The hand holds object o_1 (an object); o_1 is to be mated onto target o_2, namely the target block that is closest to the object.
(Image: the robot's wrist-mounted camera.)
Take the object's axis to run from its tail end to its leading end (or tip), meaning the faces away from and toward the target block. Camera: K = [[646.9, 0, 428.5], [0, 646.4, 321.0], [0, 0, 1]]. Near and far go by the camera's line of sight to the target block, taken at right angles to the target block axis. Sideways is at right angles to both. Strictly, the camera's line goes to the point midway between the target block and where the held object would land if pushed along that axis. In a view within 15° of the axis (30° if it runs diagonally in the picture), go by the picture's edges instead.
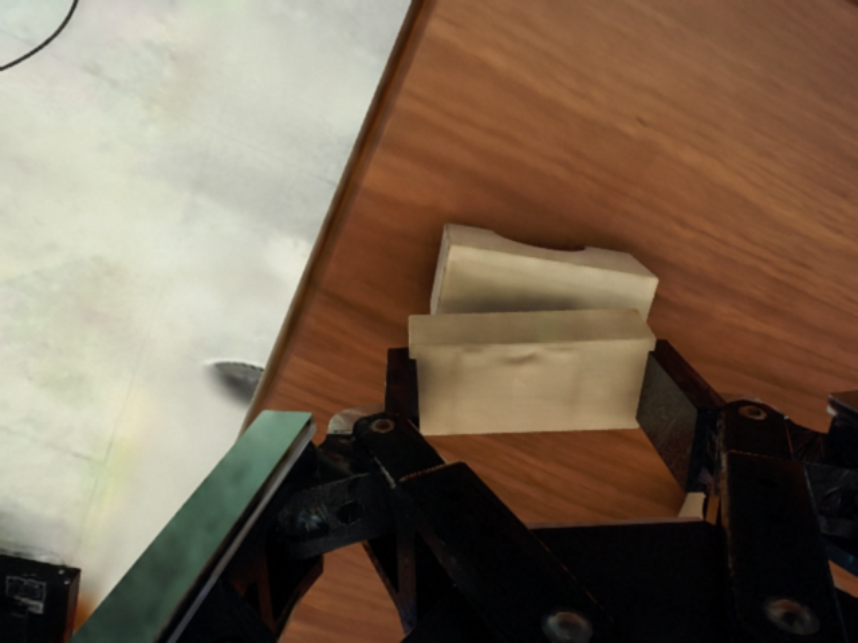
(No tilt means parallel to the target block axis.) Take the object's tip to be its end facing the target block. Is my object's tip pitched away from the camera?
No.
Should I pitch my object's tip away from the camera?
Yes.
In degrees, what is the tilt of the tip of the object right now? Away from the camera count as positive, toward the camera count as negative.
-10°
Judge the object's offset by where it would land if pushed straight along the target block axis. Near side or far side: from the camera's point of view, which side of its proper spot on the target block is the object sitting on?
Far side
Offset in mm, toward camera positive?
-4 mm
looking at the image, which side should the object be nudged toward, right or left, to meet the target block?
right
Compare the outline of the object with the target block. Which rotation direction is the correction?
Clockwise
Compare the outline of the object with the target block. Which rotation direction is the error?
Counterclockwise
